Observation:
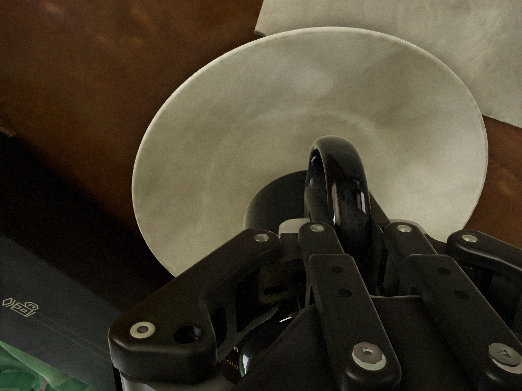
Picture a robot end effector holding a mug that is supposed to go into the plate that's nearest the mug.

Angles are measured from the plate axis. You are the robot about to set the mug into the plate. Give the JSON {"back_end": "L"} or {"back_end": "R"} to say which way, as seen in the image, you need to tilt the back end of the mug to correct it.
{"back_end": "R"}
